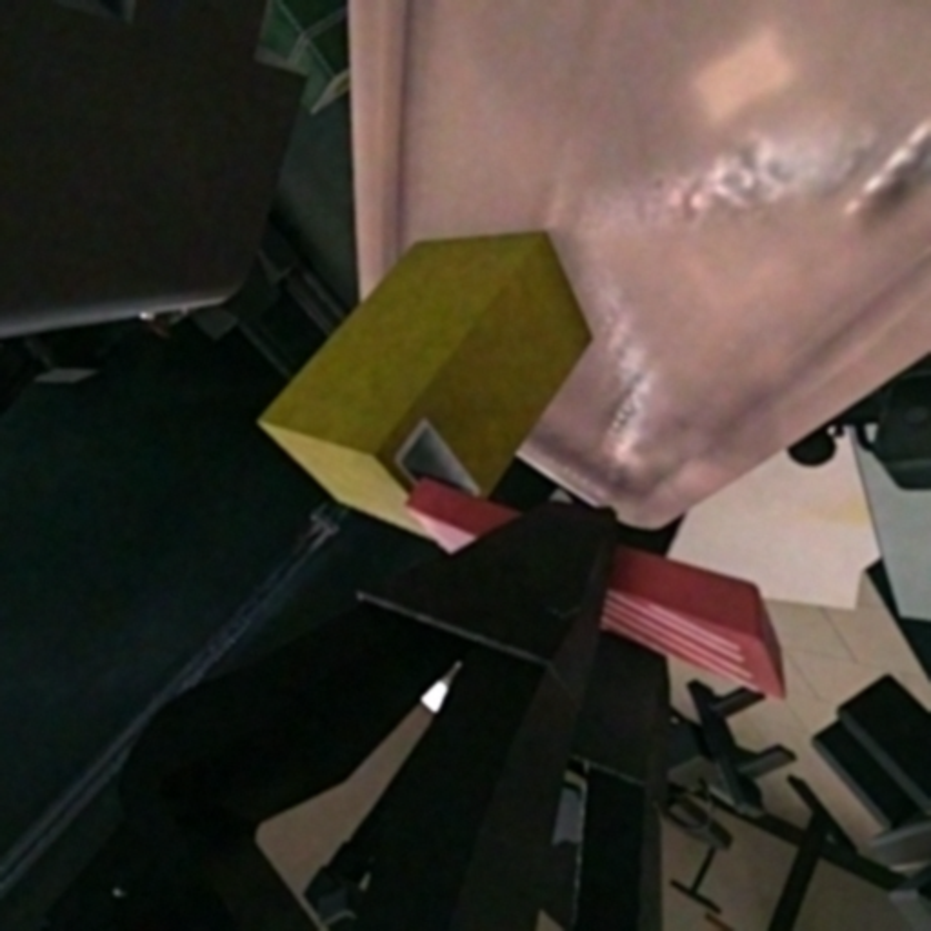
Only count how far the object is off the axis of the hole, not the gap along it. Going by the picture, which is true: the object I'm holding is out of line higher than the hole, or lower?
lower
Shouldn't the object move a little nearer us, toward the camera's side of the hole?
No
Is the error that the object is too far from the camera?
No
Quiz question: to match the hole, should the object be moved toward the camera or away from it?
Away from it
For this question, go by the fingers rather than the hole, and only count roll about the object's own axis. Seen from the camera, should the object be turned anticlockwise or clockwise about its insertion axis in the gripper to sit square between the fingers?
Clockwise
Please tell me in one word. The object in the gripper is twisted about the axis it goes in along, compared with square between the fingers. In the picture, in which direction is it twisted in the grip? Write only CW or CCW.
CCW
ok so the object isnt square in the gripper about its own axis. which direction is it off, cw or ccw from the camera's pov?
ccw
